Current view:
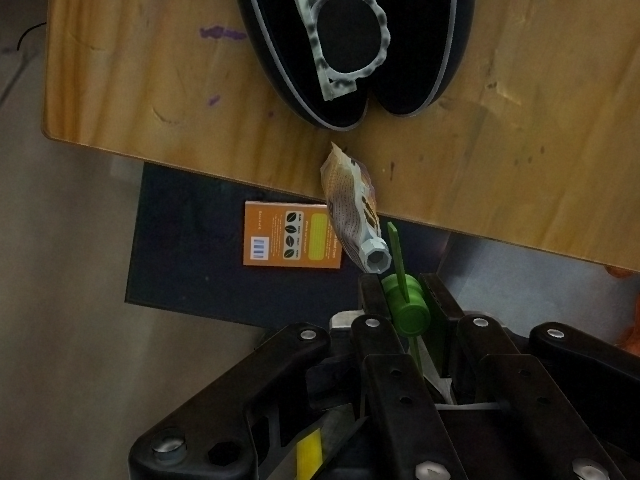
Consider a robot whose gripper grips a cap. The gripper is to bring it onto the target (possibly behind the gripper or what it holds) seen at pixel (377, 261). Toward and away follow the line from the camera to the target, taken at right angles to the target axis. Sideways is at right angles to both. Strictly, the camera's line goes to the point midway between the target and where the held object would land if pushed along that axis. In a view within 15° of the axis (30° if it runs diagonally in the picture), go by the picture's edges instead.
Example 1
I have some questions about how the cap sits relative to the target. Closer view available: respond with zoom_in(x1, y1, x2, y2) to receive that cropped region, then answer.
zoom_in(330, 230, 450, 350)
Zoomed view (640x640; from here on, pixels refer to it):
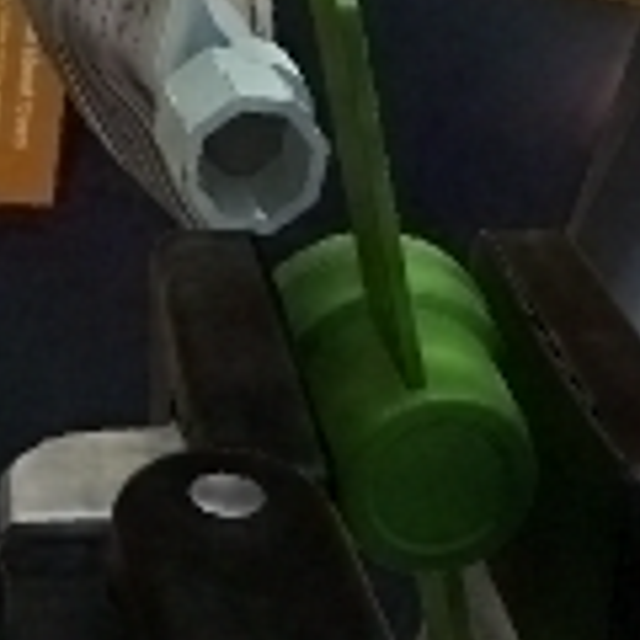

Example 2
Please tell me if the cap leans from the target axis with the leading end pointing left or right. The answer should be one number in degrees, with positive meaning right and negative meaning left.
0

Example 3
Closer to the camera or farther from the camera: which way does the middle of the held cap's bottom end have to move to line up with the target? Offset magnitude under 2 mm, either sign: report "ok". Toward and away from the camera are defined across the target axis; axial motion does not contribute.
Closer

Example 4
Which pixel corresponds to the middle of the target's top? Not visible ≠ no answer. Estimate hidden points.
x=254, y=166

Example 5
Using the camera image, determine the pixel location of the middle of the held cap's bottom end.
x=359, y=346

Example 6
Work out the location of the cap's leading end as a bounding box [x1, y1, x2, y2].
[232, 228, 485, 461]

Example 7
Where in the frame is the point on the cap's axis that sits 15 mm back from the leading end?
x=420, y=450

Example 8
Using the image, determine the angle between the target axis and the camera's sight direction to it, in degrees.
25

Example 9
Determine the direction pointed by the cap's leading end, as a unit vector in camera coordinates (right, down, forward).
[-0.10, -0.33, 0.94]

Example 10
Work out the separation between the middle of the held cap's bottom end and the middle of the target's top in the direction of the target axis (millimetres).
28.3

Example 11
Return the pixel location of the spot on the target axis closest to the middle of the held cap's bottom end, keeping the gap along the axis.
x=339, y=314

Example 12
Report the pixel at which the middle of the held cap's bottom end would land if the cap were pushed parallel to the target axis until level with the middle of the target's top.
x=271, y=194
